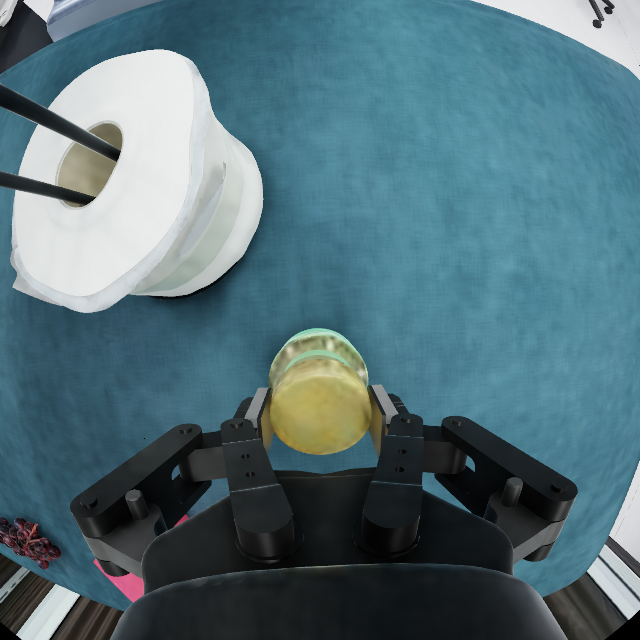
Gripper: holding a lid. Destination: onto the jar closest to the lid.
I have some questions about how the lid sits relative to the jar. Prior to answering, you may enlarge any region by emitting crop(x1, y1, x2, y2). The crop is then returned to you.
crop(270, 310, 440, 480)
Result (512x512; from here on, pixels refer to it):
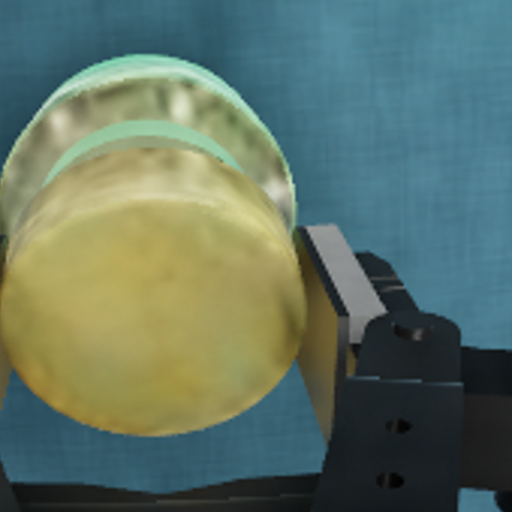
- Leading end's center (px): x=151, y=273
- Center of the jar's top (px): x=147, y=252
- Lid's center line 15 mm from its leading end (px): x=152, y=330
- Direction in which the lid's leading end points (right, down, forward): [-0.02, -0.36, 0.93]
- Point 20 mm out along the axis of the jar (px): x=147, y=294
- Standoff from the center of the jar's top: 12.1 mm
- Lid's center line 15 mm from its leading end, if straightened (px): x=152, y=308
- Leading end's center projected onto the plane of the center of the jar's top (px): x=150, y=248
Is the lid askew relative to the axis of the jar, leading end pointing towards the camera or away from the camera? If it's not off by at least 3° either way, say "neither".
Towards
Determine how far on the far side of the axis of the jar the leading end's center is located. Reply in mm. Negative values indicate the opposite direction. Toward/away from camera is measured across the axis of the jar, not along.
-0.6
